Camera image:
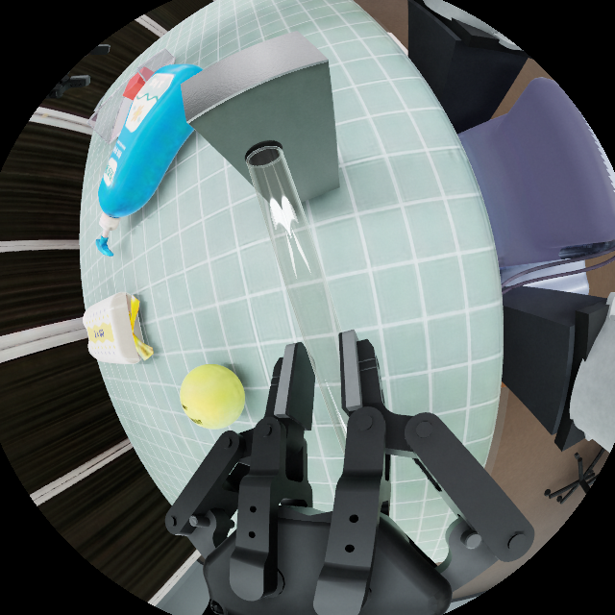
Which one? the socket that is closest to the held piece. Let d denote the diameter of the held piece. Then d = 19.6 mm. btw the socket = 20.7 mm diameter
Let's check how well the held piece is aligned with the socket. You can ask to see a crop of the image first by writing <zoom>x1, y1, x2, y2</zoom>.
<zoom>180, 90, 380, 290</zoom>
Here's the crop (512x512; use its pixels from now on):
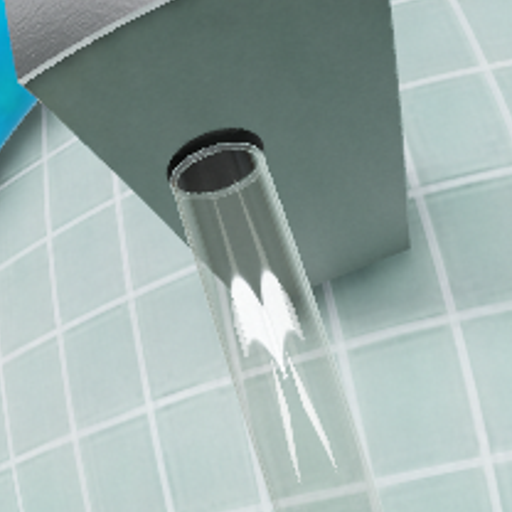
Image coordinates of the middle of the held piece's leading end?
(217, 170)
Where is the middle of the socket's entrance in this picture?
(215, 162)
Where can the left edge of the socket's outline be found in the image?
(168, 182)
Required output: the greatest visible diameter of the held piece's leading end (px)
99 px
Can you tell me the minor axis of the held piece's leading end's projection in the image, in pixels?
48 px
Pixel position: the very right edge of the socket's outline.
(263, 144)
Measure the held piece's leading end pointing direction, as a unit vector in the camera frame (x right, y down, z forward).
[-0.31, -0.94, -0.12]
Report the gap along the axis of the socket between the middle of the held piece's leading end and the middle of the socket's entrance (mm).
3 mm
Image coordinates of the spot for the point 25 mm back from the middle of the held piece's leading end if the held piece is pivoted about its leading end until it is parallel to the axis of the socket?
(257, 267)
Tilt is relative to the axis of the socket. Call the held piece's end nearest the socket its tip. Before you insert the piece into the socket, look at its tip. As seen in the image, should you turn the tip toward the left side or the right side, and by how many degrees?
The left side, 3 degrees
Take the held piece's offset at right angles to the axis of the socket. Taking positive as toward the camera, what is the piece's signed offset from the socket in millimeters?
+2 mm
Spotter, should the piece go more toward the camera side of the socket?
No
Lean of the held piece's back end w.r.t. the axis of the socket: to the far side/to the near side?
far side
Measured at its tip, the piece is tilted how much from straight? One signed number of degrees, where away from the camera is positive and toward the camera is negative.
-5°
